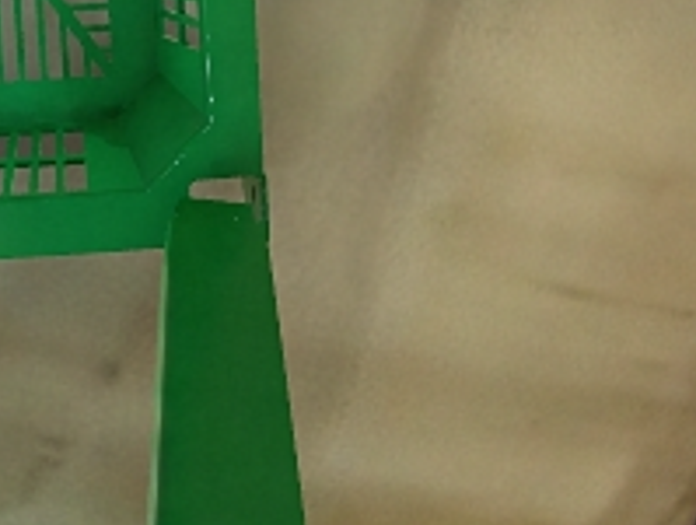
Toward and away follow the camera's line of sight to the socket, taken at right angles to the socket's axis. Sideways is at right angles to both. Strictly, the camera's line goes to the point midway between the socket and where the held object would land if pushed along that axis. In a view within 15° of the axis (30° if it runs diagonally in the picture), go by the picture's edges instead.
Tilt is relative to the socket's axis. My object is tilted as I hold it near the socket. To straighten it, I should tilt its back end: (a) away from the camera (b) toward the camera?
b

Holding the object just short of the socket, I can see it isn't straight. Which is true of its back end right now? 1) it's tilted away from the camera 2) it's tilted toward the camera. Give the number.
1

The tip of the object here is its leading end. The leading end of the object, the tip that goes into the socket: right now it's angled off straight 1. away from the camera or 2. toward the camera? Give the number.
2

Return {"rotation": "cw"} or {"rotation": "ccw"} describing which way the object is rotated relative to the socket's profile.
{"rotation": "cw"}

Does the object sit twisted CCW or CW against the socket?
It sits twisted 10° CW.

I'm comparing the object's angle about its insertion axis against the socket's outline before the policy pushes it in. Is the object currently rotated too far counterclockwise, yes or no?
No.

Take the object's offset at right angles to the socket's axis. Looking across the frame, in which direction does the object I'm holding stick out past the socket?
To the left.

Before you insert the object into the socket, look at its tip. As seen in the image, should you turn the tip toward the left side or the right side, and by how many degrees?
The left side, 11 degrees
